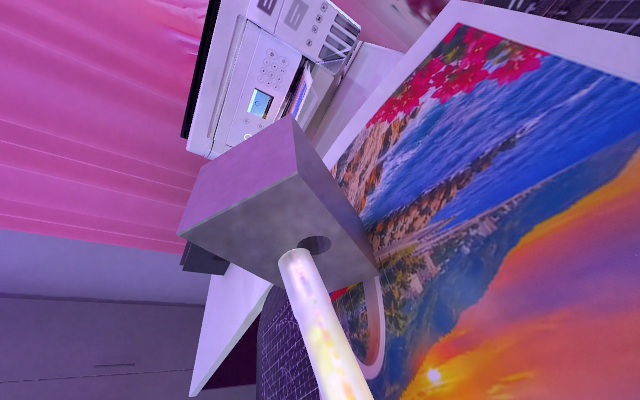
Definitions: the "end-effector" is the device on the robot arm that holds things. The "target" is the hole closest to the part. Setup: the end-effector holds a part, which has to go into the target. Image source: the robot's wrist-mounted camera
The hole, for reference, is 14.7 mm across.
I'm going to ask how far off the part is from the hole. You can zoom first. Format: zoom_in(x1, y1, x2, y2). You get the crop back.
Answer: zoom_in(210, 220, 390, 400)
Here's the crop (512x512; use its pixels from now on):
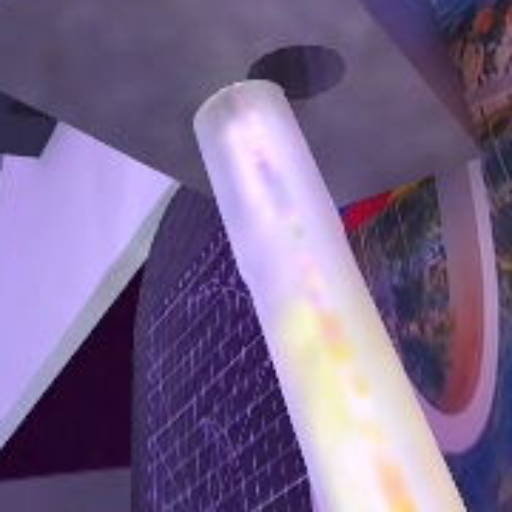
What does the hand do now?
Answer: Swing the part's back end 15° to the left and 2° away from the viewer, pivoting on its leading end. Shift the part 0.0092 m to the right and 0.0028 m toward the viewer. Then push it straight in.
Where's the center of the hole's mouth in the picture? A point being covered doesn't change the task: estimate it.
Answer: [296, 74]
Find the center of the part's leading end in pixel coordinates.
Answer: [237, 104]
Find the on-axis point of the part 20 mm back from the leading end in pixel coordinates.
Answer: [285, 233]
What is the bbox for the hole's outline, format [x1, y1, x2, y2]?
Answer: [247, 44, 345, 100]
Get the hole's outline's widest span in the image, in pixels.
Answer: 100
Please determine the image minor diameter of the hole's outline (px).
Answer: 54
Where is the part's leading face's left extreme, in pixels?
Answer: [191, 121]
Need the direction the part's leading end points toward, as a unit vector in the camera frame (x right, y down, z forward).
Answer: [-0.39, -0.64, 0.67]
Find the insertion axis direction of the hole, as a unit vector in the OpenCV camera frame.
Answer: [-0.14, -0.71, 0.69]
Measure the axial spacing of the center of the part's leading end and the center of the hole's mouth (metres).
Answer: 0.0021
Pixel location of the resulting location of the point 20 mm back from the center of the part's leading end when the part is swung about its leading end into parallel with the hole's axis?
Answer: [246, 246]
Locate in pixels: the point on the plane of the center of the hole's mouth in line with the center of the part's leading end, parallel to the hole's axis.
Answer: [236, 92]
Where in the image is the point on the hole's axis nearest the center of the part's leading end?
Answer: [298, 86]
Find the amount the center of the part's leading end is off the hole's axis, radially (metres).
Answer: 0.0096
